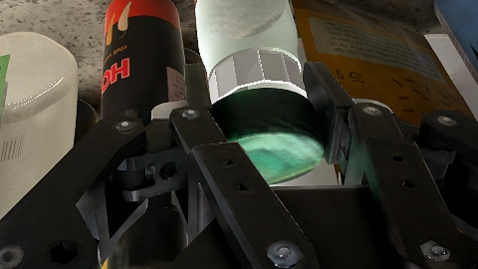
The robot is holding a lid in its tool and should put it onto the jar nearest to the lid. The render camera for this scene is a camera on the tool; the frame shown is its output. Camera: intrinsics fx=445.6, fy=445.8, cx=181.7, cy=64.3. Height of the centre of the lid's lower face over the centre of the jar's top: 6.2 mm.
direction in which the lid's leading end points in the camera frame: [-0.03, -0.78, 0.62]
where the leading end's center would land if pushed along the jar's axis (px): [254, 105]
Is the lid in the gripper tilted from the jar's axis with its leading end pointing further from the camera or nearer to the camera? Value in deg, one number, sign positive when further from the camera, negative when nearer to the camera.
-0.3
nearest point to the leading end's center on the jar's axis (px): [263, 122]
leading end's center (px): [257, 119]
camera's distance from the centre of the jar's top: 17.2 cm
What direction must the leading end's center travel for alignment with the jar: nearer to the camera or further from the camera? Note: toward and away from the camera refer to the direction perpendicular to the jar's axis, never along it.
further
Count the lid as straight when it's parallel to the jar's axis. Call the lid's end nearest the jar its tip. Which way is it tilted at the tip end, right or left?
right
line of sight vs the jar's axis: 57.8°
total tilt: 1.5°
